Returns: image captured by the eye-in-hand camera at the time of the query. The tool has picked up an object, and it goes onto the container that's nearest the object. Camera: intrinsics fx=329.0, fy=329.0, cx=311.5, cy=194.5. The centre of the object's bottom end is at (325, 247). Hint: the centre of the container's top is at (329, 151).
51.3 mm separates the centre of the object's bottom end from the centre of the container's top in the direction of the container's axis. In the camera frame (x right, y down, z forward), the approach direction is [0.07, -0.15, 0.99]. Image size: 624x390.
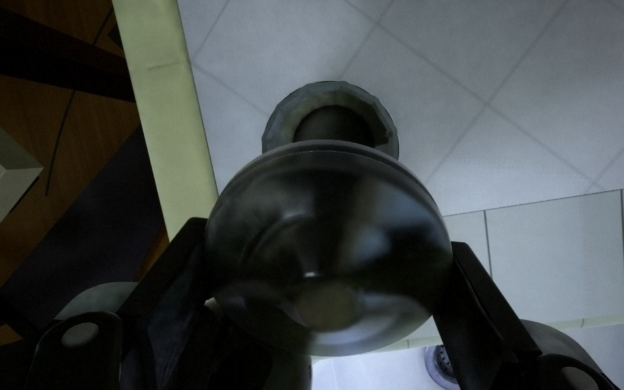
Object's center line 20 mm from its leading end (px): (323, 296)
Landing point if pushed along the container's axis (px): (328, 212)
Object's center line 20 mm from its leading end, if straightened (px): (322, 272)
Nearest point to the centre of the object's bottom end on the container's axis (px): (327, 154)
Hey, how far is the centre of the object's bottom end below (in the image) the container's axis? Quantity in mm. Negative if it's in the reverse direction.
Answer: +27.6
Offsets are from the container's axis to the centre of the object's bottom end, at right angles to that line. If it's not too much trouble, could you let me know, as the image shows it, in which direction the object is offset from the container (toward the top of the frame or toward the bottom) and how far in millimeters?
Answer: Toward the bottom of the frame, 27.6 mm
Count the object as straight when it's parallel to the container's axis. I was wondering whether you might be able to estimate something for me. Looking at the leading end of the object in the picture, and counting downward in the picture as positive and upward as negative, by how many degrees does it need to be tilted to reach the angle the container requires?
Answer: +20°
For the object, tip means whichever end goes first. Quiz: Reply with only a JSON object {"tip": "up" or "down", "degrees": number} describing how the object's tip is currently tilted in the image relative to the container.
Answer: {"tip": "up", "degrees": 20}
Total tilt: 20°
